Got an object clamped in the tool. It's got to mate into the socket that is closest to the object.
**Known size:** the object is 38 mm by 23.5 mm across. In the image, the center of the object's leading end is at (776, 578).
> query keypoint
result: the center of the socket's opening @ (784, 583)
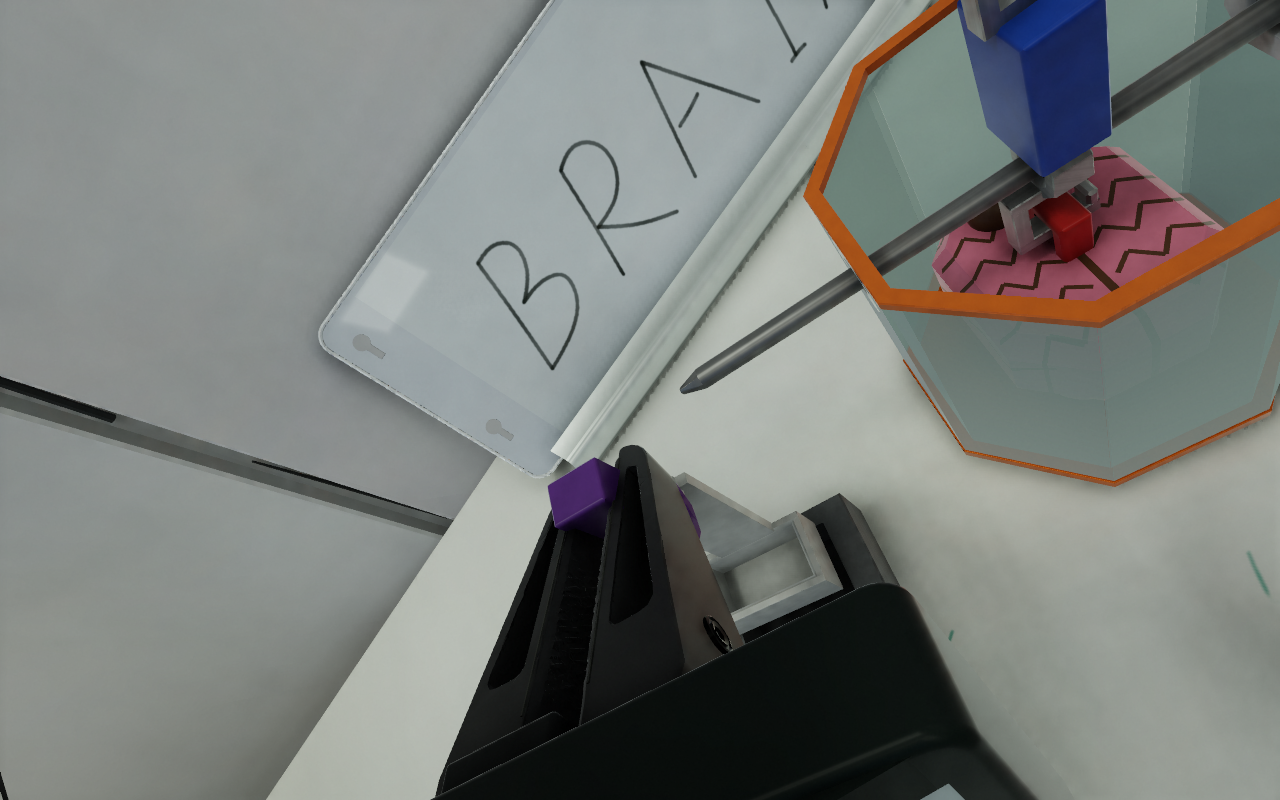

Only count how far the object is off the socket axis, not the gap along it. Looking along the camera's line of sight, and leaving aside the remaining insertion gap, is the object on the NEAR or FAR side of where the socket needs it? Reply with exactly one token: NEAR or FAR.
FAR
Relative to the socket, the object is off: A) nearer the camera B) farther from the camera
B
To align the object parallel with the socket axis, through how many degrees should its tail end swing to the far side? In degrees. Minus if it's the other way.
1
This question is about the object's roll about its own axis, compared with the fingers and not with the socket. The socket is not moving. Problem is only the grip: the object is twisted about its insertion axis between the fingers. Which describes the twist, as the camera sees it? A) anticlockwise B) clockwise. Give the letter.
B
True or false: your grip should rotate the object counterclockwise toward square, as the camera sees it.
True
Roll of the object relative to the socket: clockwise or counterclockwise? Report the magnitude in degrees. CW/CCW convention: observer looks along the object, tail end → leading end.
1 deg clockwise
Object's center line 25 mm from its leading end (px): (743, 564)
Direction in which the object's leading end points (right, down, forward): [0.55, 0.37, 0.75]
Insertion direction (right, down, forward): [0.56, 0.38, 0.74]
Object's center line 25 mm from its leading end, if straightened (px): (742, 564)
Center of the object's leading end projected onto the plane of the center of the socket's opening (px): (780, 580)
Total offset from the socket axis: 1.9 mm
